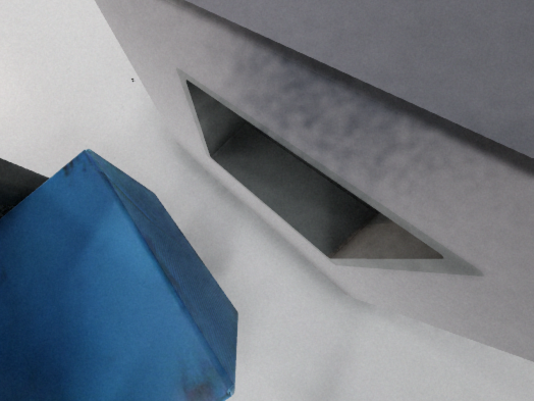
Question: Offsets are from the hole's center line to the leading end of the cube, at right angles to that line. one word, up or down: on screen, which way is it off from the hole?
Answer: up
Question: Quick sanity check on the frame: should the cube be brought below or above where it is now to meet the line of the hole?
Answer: Below
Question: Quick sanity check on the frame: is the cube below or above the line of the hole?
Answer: Above
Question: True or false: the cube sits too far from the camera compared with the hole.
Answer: False
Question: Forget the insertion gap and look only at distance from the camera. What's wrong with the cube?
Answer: Too close to the camera.
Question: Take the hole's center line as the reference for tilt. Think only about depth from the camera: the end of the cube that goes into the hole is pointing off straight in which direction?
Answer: Toward the camera
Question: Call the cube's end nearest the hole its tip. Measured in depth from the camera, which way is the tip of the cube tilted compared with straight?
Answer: Toward the camera
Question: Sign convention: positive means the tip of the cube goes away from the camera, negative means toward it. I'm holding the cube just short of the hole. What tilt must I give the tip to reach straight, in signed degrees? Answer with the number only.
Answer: 2
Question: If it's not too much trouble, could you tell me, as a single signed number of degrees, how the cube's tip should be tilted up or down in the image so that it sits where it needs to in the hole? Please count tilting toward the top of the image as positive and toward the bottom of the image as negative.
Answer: +6°
